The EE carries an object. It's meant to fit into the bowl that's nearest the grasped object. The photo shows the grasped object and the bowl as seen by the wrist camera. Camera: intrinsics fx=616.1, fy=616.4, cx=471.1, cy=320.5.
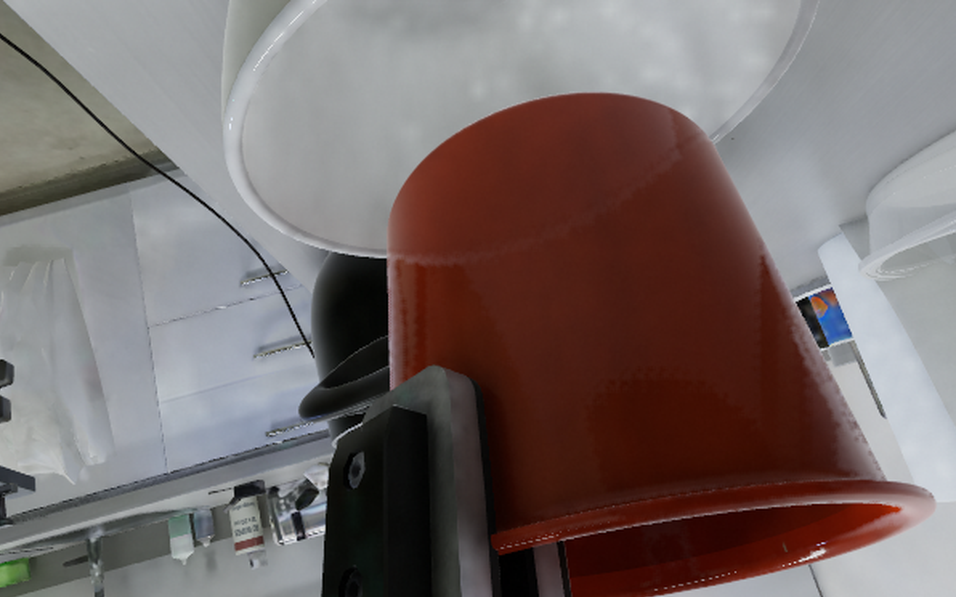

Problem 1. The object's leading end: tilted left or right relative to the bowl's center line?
right
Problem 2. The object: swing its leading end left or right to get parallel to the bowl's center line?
left
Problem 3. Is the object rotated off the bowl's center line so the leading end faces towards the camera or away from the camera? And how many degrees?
away, 18 degrees
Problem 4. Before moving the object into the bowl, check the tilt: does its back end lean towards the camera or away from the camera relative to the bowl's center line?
towards
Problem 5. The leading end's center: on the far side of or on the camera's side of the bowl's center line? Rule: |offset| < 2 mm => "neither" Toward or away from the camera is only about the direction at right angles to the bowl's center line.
far side
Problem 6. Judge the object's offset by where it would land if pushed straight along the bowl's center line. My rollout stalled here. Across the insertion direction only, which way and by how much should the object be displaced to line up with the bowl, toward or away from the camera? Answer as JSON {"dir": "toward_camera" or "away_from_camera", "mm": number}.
{"dir": "toward_camera", "mm": 9.2}
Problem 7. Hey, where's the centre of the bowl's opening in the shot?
(522, 139)
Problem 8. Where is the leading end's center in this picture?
(550, 222)
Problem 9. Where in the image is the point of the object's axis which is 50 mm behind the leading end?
(597, 415)
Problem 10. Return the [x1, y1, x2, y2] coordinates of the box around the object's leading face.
[390, 87, 714, 310]
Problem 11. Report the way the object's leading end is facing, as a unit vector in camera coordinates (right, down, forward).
[-0.12, -0.85, 0.52]
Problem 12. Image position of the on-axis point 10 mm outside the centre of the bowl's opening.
(535, 176)
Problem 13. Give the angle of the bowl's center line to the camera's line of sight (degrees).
61 degrees
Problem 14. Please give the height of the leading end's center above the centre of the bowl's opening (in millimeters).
18.4 mm
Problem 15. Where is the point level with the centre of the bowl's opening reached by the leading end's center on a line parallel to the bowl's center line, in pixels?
(529, 156)
